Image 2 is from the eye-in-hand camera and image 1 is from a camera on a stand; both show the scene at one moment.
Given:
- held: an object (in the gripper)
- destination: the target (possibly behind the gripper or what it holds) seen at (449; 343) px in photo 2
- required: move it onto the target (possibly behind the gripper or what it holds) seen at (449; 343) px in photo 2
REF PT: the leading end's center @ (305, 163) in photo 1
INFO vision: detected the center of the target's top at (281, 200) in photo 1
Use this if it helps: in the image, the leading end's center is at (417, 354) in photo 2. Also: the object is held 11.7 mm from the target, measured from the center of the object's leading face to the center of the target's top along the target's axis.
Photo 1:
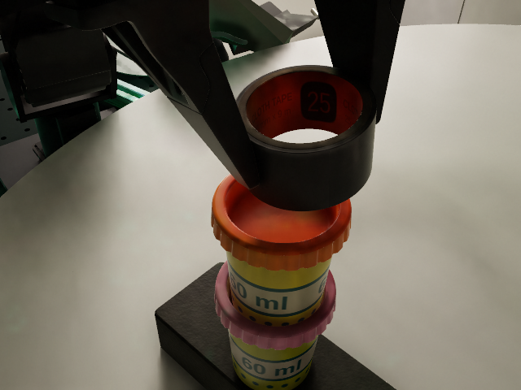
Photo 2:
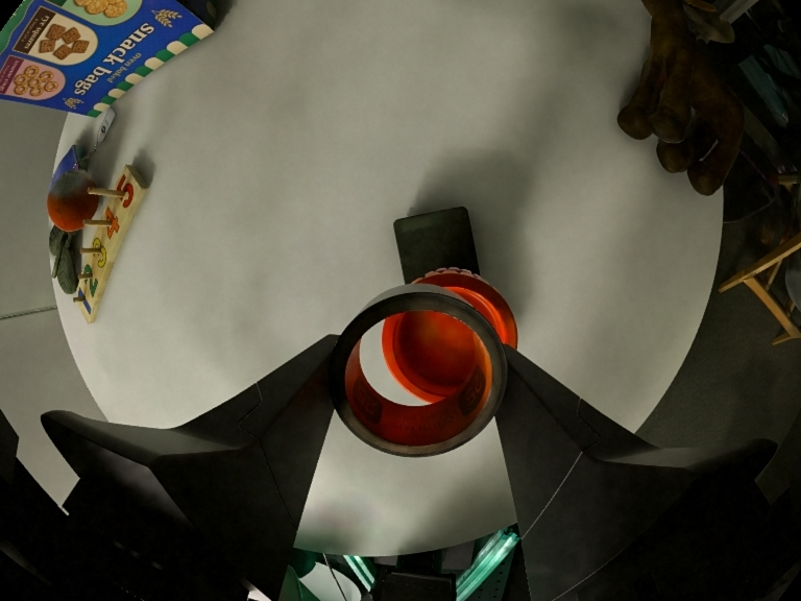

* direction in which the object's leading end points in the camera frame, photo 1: [0.09, 0.70, 0.71]
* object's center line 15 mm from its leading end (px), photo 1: (303, 130)
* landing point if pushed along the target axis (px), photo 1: (303, 188)
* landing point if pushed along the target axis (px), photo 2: (420, 344)
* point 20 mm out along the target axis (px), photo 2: (449, 361)
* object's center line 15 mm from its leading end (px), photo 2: (418, 369)
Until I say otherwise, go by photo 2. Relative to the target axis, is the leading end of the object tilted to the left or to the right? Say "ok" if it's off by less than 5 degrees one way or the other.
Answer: left
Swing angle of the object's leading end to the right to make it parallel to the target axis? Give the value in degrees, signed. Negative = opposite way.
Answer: 7
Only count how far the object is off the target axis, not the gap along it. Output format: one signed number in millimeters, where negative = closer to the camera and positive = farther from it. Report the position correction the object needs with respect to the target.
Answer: -2.2
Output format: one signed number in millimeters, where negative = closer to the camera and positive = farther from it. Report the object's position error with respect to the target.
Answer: 2.2
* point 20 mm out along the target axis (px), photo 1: (284, 155)
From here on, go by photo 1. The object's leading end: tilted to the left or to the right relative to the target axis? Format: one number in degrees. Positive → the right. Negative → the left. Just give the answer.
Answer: 6
